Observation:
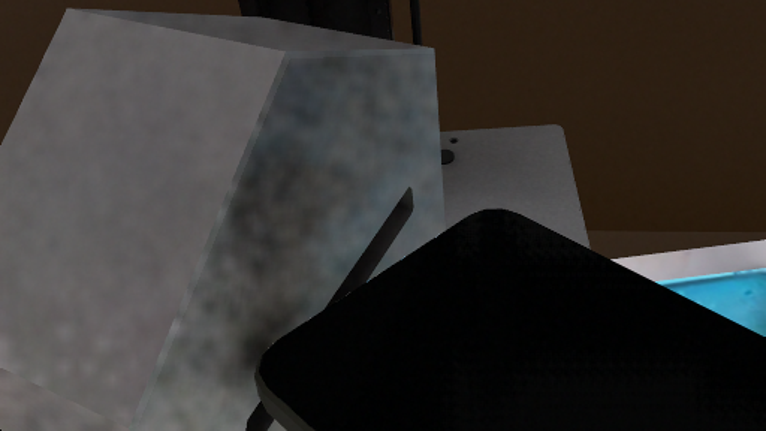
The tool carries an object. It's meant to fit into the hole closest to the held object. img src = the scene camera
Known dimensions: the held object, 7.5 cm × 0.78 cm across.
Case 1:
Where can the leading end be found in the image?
(379, 281)

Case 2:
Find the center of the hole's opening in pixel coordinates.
(341, 301)

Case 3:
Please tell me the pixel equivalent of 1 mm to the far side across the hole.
1.8

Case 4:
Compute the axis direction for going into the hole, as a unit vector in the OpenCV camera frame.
[-0.89, -0.25, 0.39]

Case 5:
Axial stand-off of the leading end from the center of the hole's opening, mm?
10.6 mm

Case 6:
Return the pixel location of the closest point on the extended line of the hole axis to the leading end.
(382, 315)

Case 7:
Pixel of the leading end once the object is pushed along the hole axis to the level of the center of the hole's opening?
(337, 268)

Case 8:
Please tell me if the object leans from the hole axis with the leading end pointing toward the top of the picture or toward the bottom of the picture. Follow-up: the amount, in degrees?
up, 13 deg

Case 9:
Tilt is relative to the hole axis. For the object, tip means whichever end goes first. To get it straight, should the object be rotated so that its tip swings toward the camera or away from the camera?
Toward the camera

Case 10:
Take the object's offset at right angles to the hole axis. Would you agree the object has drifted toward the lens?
Yes

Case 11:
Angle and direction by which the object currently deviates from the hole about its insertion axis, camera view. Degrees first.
8° clockwise

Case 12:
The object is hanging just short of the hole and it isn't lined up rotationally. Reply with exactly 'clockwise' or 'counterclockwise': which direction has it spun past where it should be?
clockwise
